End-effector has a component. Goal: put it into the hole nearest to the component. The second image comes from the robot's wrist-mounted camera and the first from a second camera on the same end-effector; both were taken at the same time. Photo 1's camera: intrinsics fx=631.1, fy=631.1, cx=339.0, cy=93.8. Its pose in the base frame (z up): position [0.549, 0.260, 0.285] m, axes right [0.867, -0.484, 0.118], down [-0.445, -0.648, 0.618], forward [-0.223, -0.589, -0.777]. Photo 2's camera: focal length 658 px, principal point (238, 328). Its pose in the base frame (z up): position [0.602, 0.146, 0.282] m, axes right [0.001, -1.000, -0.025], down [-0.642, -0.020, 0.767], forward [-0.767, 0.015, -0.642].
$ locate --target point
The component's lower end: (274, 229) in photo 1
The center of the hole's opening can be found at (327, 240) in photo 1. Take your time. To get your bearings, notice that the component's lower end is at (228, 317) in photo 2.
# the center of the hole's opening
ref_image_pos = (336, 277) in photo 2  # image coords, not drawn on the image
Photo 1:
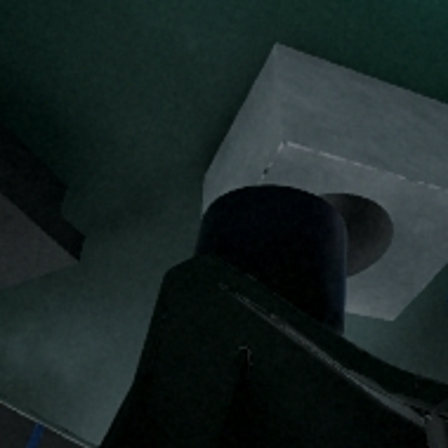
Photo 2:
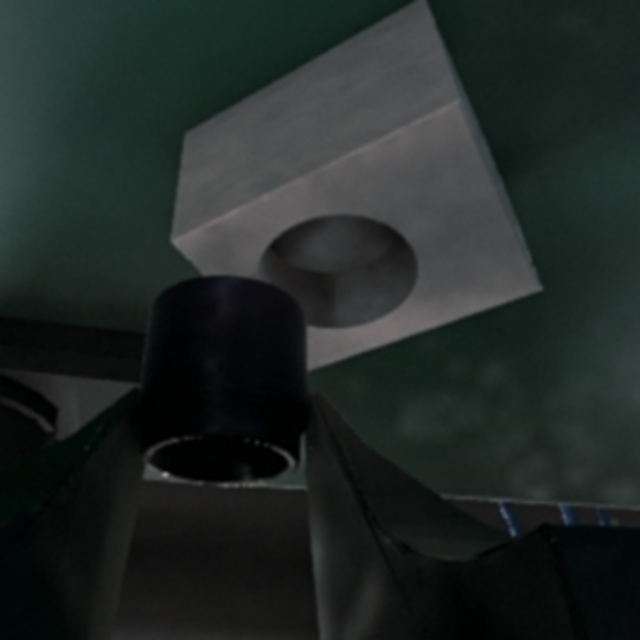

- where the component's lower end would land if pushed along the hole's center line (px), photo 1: (272, 193)
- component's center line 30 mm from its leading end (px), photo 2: (223, 436)

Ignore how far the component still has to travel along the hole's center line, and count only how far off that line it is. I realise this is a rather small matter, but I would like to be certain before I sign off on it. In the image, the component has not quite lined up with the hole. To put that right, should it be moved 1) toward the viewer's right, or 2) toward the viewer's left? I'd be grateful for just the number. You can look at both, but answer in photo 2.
1

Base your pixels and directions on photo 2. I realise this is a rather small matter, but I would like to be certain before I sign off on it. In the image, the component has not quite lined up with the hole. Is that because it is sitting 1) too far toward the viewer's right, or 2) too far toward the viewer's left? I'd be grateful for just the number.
2
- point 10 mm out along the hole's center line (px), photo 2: (339, 306)
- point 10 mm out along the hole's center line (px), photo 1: (330, 268)
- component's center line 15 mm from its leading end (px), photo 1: (267, 282)
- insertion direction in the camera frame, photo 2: [0.02, -0.77, 0.64]
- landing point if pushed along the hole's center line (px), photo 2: (230, 280)
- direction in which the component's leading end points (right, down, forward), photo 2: [0.03, -0.87, 0.50]

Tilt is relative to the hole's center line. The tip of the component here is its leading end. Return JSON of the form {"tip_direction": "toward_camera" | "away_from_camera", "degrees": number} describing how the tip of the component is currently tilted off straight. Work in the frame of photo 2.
{"tip_direction": "toward_camera", "degrees": 10}

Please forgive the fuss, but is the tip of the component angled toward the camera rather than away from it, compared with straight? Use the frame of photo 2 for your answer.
Yes

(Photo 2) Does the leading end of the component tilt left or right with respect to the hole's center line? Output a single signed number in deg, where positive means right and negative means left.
1

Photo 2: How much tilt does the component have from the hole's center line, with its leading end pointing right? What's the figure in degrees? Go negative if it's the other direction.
1
